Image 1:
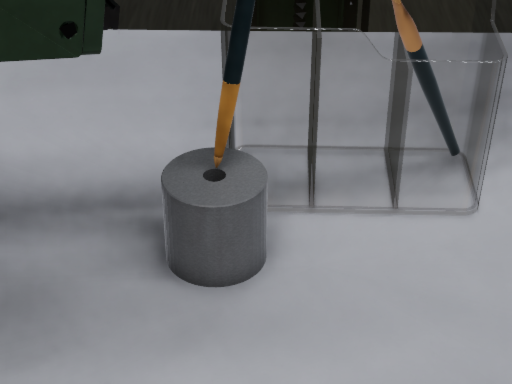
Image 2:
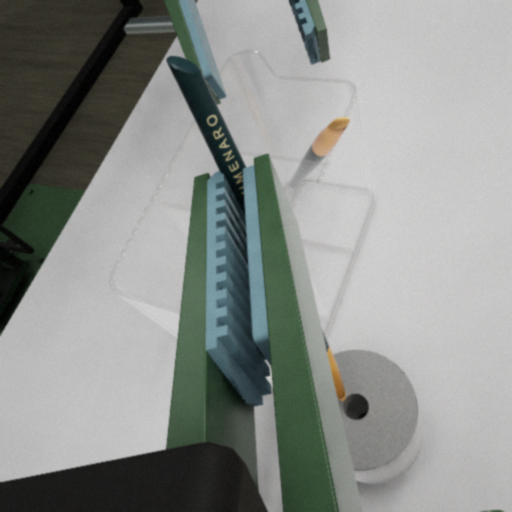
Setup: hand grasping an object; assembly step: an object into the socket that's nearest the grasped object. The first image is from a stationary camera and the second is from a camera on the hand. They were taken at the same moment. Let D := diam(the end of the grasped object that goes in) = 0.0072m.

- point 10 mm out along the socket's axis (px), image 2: (351, 400)
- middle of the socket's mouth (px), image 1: (214, 175)
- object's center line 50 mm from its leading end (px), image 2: (312, 335)
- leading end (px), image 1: (216, 168)
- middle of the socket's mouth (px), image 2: (355, 406)
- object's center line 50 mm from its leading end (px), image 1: (234, 63)
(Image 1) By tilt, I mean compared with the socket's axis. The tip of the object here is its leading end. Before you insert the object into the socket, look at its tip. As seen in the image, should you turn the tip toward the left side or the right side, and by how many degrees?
The right side, 10 degrees
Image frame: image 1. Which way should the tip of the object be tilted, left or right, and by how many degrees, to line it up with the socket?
Right, 10 degrees
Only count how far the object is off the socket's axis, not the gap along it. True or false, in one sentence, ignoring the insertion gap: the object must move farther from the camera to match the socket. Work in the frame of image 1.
False, it must not move farther from the camera.
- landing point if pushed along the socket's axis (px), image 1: (216, 168)
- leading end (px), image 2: (343, 401)
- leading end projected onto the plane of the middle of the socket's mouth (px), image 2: (343, 401)
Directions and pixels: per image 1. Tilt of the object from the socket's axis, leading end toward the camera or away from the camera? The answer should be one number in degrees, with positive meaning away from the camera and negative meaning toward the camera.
-5
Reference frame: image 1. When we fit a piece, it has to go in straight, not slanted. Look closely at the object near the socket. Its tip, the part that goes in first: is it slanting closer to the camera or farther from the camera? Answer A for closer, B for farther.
A
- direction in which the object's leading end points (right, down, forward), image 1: [-0.18, 0.86, 0.48]
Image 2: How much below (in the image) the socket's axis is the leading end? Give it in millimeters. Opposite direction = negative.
-2
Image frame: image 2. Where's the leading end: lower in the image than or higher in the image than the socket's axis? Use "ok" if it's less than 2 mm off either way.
higher
